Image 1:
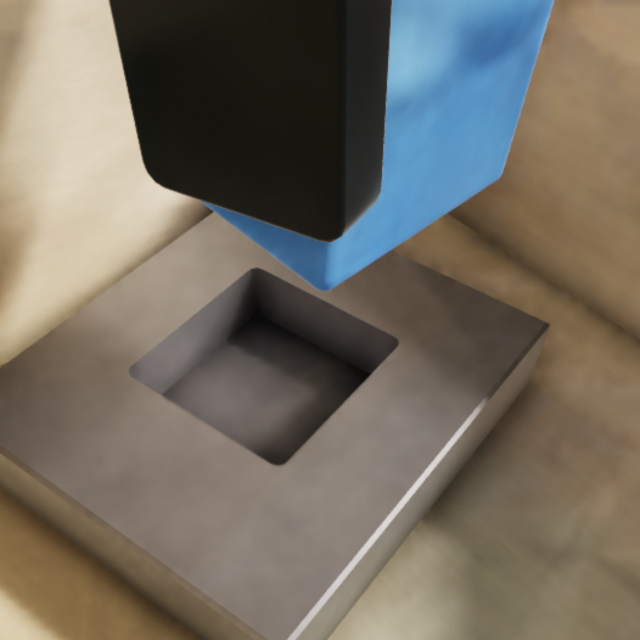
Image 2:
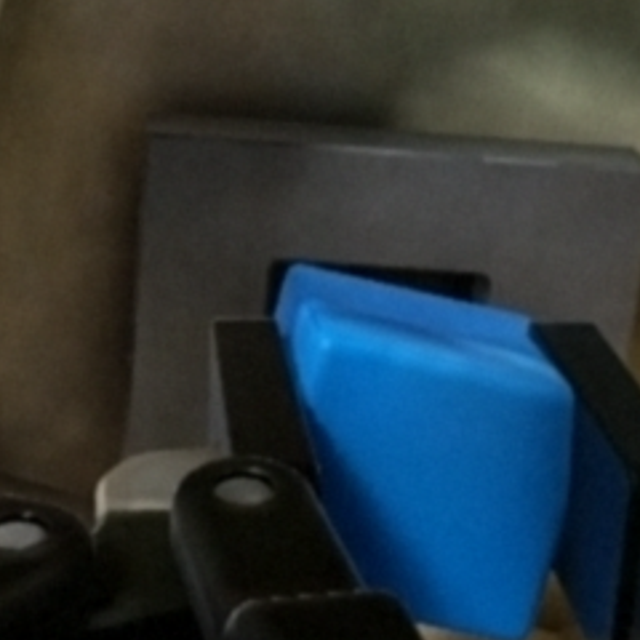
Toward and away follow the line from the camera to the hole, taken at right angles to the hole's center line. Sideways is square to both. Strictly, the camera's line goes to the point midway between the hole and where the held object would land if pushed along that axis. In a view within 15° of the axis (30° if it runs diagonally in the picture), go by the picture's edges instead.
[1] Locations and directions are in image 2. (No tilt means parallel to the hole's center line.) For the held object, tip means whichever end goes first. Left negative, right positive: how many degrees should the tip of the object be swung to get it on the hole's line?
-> 2°
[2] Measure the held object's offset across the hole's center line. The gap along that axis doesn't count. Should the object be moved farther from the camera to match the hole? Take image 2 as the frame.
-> Yes
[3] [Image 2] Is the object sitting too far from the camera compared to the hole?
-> No
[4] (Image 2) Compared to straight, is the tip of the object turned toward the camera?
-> No
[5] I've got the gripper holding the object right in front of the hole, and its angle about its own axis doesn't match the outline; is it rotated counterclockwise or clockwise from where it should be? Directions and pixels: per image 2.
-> It's rotated 9° clockwise from where it should be.
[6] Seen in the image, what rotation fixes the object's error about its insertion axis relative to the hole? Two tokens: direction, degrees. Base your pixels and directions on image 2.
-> anticlockwise 9
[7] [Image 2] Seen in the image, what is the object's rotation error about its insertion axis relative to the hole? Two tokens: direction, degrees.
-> clockwise 9
